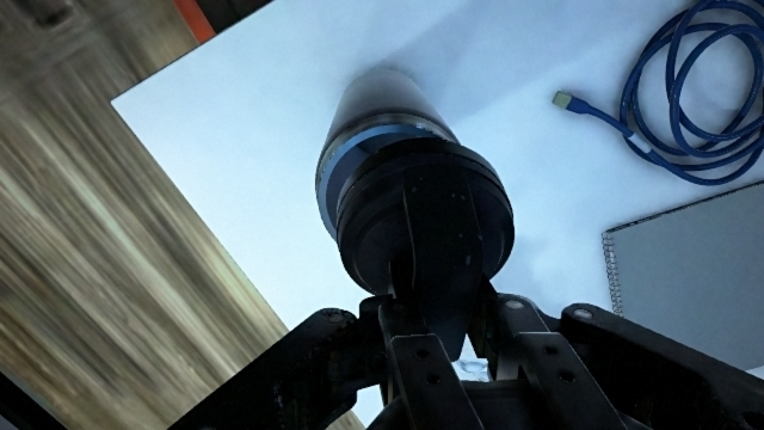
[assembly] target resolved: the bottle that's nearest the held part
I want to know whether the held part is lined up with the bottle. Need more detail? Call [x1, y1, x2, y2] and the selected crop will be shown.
[200, 30, 540, 370]
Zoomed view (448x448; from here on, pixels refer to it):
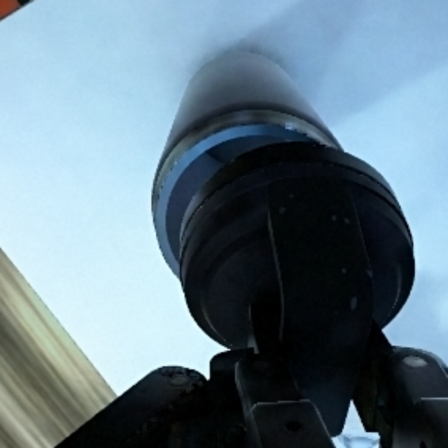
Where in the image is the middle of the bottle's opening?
(257, 224)
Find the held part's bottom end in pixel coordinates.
(287, 225)
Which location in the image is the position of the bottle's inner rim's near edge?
(237, 136)
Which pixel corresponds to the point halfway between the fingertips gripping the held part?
(302, 330)
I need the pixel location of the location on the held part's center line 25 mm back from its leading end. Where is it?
(296, 272)
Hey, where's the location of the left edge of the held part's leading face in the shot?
(194, 242)
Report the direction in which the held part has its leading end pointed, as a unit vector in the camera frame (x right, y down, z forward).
[-0.05, -0.65, 0.76]
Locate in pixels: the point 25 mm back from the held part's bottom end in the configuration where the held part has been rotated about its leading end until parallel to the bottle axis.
(296, 255)
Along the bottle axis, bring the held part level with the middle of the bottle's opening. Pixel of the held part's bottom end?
(284, 213)
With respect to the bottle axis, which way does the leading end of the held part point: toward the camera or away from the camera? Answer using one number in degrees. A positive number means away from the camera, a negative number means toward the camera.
-15.9
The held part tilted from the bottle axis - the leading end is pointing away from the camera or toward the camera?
Toward
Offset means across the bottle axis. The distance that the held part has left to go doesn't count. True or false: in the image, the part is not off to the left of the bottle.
True
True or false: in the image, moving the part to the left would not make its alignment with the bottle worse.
True
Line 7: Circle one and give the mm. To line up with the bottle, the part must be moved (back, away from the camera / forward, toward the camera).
Back, away from the camera, 2.3 mm
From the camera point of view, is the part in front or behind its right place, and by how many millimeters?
In front, 2.3 mm
